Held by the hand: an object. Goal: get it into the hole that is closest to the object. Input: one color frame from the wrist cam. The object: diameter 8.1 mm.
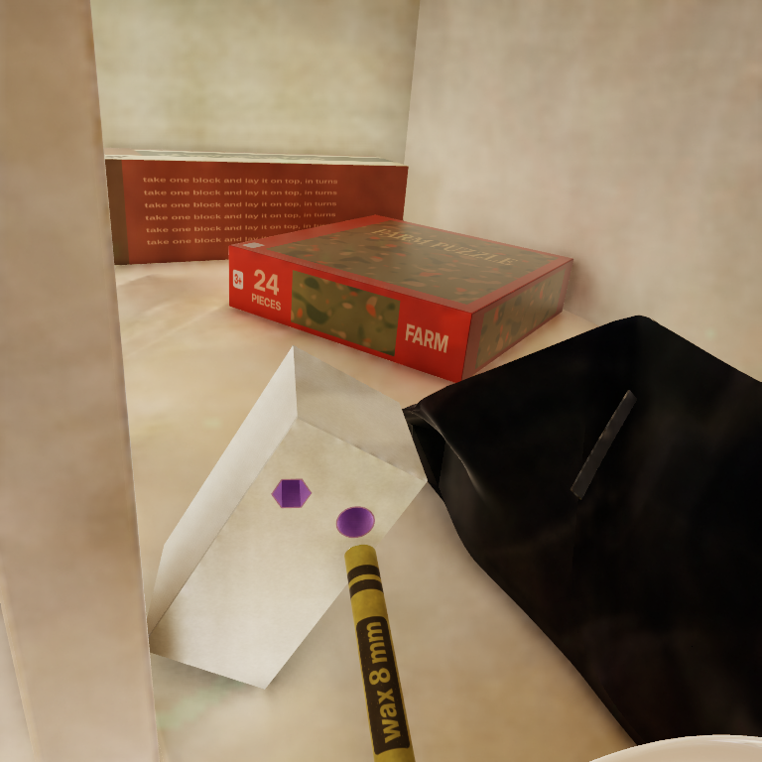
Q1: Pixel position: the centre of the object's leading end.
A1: (359, 553)
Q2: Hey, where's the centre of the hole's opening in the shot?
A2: (355, 522)
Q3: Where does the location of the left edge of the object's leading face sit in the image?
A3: (344, 556)
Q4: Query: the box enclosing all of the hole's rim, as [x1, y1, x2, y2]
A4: [337, 507, 373, 536]
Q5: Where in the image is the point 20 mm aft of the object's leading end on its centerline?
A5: (372, 626)
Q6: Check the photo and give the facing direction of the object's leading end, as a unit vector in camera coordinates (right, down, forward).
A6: [-0.17, -0.65, 0.74]
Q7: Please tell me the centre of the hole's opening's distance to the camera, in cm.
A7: 18.0 cm
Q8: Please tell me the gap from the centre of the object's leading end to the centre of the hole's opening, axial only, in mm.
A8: 12.4
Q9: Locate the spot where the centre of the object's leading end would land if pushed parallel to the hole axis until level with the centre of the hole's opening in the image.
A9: (354, 522)
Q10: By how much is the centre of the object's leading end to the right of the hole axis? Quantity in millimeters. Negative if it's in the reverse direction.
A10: -0.2
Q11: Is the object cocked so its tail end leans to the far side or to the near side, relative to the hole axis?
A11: Far side
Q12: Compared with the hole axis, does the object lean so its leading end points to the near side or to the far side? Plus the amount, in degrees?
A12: 15° to the near side
